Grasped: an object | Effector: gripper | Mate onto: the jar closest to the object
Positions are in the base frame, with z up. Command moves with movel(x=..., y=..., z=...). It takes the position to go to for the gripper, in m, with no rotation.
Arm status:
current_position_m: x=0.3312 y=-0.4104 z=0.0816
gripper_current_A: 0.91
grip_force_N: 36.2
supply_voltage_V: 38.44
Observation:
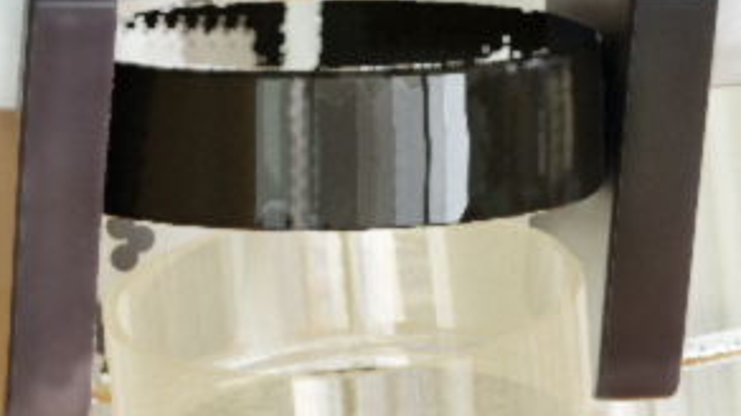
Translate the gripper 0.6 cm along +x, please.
movel(x=0.3372, y=-0.4104, z=0.0816)
